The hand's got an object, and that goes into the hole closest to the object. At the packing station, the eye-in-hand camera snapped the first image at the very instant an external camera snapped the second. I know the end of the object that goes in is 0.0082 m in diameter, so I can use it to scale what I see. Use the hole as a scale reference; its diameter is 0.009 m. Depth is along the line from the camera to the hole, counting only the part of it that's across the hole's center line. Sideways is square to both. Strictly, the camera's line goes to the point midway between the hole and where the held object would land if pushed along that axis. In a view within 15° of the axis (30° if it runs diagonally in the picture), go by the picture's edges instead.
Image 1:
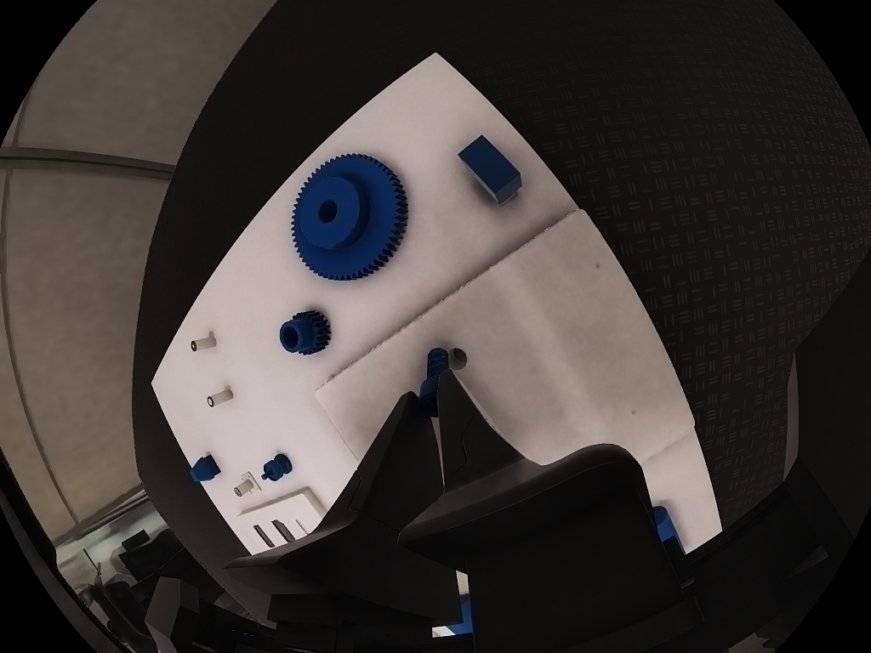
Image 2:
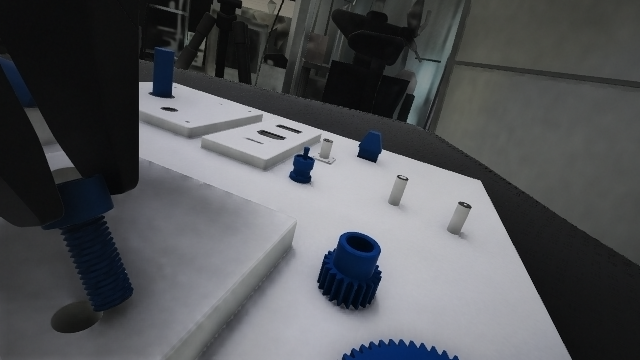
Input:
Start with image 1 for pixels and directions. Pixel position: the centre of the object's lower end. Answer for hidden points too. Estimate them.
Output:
(438, 355)
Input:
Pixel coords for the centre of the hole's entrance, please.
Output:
(456, 359)
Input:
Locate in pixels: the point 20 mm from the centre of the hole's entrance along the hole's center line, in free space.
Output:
(442, 372)
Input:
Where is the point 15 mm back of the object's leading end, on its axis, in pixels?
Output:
(438, 379)
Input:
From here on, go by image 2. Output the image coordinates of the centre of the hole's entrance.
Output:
(77, 315)
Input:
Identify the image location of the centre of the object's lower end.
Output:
(114, 300)
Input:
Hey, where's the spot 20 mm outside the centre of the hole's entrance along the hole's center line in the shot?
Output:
(74, 239)
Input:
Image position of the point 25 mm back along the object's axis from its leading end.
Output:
(71, 196)
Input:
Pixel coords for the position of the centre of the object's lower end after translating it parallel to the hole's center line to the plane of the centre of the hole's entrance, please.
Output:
(114, 312)
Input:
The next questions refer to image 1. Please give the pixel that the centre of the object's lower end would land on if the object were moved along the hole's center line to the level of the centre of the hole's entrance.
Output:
(440, 353)
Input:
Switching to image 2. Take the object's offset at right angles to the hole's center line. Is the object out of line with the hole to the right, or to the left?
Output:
right
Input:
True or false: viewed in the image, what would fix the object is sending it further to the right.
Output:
False
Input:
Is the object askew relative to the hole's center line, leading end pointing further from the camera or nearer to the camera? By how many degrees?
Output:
nearer, 23°
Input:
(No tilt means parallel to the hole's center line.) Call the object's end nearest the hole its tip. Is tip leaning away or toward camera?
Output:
toward
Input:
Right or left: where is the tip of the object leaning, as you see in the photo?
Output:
right
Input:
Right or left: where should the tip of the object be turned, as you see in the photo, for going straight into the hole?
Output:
left
